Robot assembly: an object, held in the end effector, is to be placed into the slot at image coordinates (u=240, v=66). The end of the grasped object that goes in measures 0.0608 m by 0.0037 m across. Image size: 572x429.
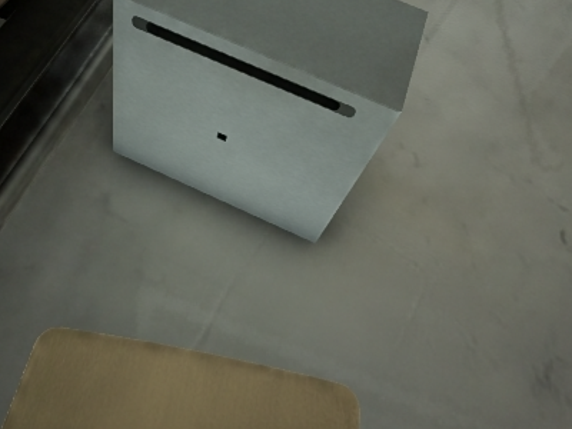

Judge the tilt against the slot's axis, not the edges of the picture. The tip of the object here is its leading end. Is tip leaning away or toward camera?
toward
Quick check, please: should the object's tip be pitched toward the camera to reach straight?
No
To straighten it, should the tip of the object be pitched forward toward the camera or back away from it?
The tip should be pitched back away from the camera.
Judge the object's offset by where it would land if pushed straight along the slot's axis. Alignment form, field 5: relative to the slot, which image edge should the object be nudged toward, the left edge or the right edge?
Left edge
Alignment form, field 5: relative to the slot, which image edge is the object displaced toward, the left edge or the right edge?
Right edge
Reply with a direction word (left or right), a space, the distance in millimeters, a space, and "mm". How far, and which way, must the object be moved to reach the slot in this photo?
left 19.8 mm
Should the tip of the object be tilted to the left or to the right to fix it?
The tip should be tilted to the right.
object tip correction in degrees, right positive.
13
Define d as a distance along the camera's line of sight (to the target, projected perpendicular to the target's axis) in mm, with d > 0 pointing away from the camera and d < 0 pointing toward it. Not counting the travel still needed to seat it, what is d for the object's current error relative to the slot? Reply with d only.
-12.6
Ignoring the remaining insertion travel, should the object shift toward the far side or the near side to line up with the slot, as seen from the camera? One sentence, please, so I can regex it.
It should shift toward the far side.
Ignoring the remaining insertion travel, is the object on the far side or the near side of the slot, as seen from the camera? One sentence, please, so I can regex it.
It is on the near side.
